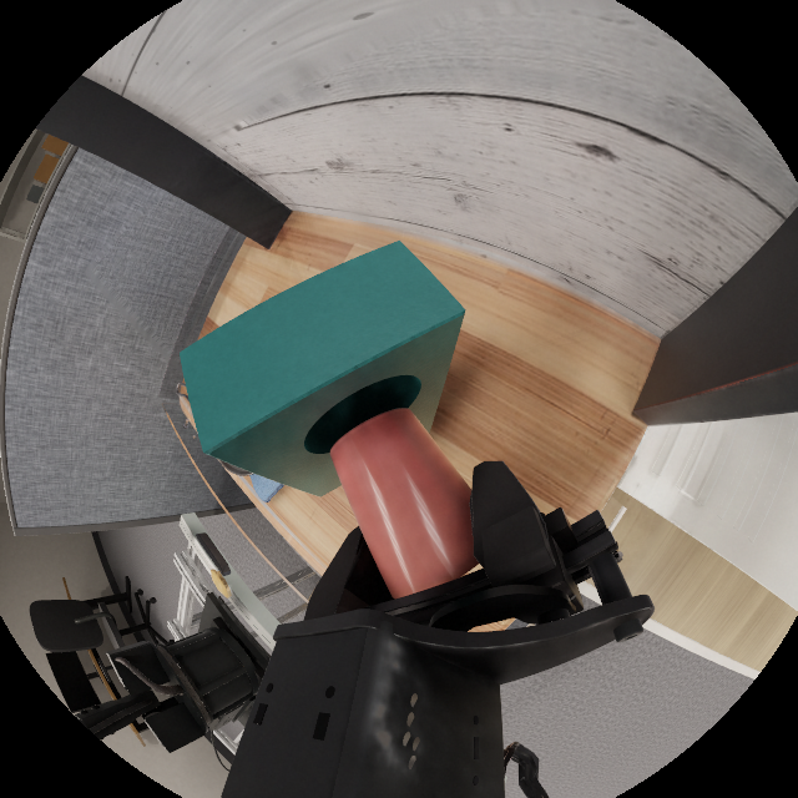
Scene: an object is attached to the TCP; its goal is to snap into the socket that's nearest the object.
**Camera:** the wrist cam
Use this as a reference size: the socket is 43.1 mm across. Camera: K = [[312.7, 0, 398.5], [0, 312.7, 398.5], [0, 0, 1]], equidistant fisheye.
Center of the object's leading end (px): (370,433)
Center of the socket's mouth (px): (365,418)
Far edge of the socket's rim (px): (374,434)
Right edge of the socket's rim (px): (421,384)
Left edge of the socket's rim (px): (308,451)
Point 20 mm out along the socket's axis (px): (397,470)
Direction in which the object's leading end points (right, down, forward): [-0.49, -0.81, 0.31]
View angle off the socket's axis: 71 degrees
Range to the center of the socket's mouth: 10.1 cm
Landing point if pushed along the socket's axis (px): (367,427)
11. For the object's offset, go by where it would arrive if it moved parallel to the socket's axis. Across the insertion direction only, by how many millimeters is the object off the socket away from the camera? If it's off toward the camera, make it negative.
+10.3 mm
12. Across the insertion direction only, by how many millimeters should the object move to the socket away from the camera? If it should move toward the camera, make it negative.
-10.3 mm
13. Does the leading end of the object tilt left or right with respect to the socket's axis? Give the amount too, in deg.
Right, 2 degrees
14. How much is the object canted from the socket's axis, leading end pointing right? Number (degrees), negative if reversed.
2
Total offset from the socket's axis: 10.3 mm
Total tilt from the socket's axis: 2 degrees
